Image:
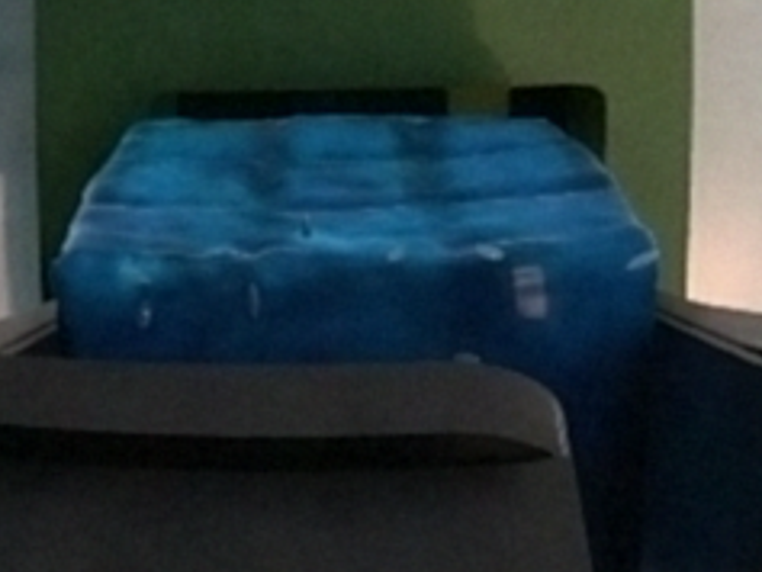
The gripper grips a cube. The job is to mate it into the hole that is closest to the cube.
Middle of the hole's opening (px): [379, 294]
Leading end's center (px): [345, 304]
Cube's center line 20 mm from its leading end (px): [348, 356]
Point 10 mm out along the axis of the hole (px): [382, 316]
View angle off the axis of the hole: 19 degrees
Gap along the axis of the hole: 3.4 mm
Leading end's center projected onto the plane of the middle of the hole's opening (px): [345, 297]
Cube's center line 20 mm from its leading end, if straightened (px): [347, 352]
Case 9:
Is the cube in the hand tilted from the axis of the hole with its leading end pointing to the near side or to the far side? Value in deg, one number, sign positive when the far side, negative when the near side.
-2
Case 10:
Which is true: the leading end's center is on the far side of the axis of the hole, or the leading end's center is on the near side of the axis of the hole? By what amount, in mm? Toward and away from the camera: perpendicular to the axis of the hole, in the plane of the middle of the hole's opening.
Far side, 0.1 mm
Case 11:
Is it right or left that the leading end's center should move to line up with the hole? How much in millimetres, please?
Right, 5.1 mm
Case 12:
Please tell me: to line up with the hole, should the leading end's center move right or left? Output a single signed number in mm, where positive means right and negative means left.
5.1
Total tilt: 2 degrees
